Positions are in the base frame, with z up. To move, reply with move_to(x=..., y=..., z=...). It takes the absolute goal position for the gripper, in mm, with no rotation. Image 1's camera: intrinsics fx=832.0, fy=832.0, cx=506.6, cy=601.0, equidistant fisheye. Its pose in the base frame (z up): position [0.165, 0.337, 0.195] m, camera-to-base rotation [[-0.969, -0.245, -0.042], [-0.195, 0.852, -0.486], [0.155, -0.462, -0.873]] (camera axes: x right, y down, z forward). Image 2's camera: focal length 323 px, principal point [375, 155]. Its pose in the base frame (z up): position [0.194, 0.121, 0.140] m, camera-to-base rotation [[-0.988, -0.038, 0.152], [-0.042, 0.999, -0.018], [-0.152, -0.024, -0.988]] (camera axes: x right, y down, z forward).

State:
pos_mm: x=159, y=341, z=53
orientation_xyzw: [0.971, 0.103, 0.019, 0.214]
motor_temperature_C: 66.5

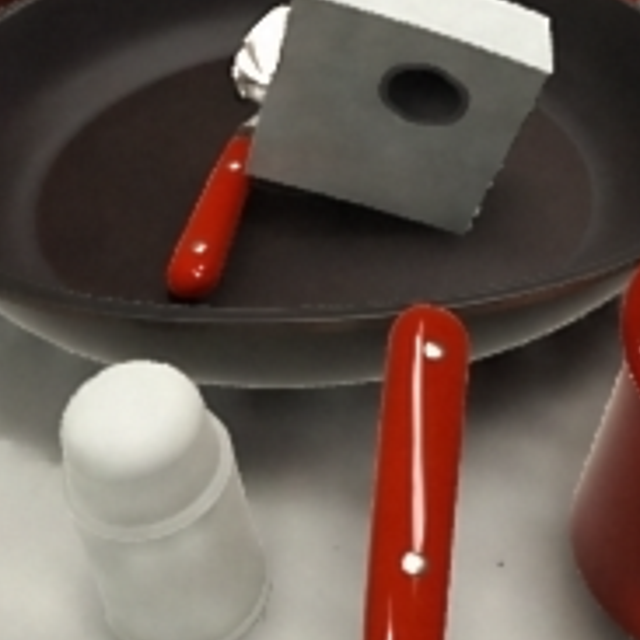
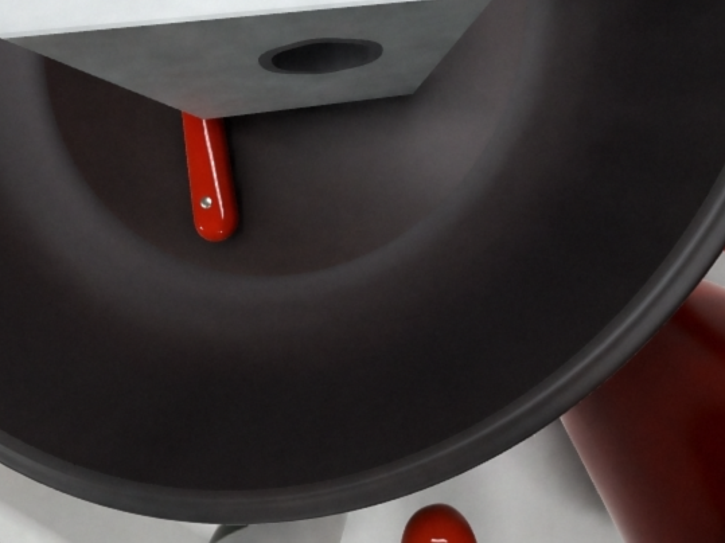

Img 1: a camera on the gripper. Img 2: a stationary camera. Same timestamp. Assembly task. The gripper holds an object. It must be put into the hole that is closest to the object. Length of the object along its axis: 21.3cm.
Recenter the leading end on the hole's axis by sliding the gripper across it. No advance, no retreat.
move_to(x=169, y=343, z=53)
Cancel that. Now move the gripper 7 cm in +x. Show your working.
Now at x=159, y=341, z=53
Move by x=70, y=0, z=0
x: 159 + 70 = 229
y: 341 + 0 = 341
z: 53 + 0 = 53
Answer: move_to(x=229, y=341, z=53)
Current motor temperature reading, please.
66.5 C
